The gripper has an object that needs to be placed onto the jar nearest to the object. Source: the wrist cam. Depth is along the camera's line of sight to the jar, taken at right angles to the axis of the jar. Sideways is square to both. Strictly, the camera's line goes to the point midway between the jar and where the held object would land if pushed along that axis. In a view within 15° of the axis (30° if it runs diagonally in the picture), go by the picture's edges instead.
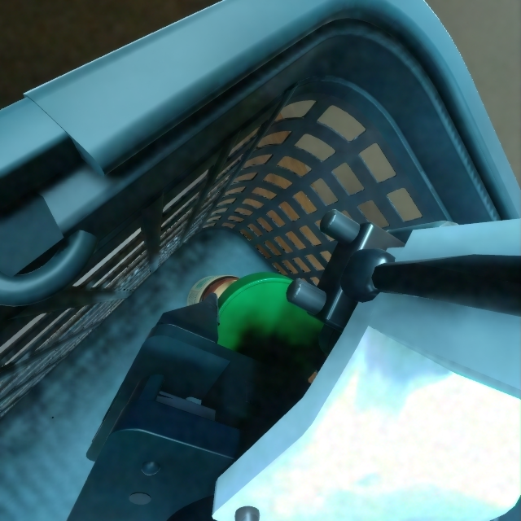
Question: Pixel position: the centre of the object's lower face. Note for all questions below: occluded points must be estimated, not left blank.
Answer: (263, 325)

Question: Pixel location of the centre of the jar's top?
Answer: (236, 308)

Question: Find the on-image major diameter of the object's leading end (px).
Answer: 108

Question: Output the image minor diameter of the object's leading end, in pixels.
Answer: 100

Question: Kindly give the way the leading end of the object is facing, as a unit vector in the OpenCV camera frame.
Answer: [-0.20, -0.07, 0.98]

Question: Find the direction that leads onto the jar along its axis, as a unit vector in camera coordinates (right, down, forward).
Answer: [-0.46, 0.07, 0.88]

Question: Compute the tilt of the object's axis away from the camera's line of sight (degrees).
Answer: 23

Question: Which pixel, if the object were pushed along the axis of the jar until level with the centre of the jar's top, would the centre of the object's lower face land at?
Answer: (220, 309)

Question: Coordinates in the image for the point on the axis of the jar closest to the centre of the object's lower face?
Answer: (285, 323)

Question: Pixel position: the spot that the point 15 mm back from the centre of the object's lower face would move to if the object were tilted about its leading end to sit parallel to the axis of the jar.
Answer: (276, 329)

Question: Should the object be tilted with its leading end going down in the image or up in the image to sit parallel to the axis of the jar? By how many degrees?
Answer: 14 deg down

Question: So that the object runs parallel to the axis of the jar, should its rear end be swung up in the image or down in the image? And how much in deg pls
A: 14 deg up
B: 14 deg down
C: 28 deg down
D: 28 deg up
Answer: A

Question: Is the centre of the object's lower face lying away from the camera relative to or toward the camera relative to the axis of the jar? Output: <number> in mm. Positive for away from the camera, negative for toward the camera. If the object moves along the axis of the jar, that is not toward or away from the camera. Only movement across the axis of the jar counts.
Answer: -15

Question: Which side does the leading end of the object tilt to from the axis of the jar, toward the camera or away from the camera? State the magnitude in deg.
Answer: 12 deg away

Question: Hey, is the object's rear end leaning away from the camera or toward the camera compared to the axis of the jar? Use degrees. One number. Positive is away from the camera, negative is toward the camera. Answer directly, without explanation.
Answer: -12

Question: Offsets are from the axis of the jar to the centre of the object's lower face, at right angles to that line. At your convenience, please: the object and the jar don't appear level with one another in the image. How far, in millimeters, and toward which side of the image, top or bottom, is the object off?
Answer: Toward the bottom, 5 mm

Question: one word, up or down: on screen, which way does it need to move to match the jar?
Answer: up

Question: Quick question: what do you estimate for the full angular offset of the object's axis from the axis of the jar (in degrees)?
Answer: 18
